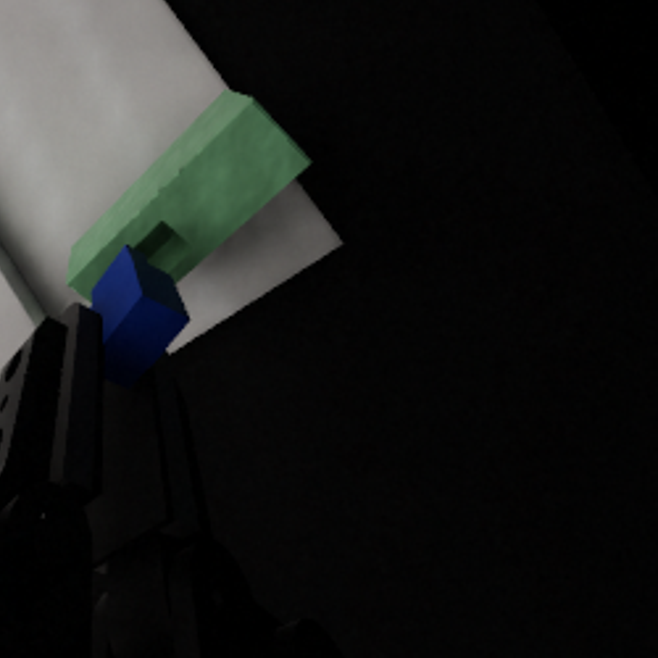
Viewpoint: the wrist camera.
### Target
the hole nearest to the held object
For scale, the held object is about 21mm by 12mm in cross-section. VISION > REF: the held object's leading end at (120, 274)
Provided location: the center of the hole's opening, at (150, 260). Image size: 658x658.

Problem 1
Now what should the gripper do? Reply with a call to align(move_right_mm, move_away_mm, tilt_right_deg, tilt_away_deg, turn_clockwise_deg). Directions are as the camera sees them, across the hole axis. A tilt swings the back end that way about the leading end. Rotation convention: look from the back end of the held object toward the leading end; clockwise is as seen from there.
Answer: align(8.8, 2.8, -4, -2, 9)

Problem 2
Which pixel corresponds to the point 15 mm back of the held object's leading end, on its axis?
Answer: (128, 310)

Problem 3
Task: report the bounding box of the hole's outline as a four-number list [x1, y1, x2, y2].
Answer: [108, 220, 194, 298]

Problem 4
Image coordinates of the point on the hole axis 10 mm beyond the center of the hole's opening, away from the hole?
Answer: (155, 279)

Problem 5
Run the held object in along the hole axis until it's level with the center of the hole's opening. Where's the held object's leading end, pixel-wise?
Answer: (118, 256)

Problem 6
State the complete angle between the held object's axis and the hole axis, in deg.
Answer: 5
